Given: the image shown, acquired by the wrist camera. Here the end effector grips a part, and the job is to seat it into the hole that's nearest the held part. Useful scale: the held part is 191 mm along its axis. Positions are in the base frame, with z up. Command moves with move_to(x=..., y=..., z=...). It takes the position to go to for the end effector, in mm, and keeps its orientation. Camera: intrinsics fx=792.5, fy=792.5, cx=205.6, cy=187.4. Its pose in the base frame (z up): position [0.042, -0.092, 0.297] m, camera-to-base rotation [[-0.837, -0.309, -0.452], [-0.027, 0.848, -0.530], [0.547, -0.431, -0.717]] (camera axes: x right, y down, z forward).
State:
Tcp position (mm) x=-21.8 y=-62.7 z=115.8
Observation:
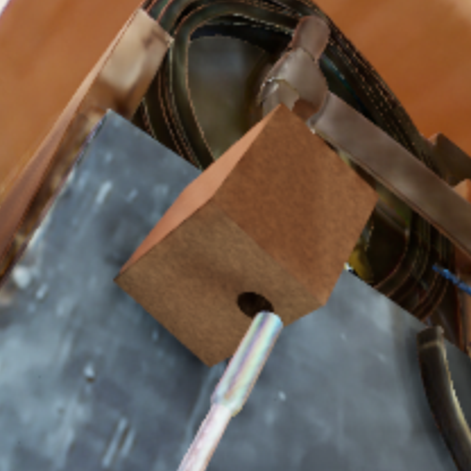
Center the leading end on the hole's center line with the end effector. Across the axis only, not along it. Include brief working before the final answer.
Now at x=-21.8 y=-62.7 z=115.8
Move by x=2.8 y=-1.6 z=-8.3
x: -21.8 + 2.8 = -19.0
y: -62.7 - 1.6 = -64.3
z: 115.8 - 8.3 = 107.5
Final answer: move_to(x=-19.0, y=-64.3, z=107.5)
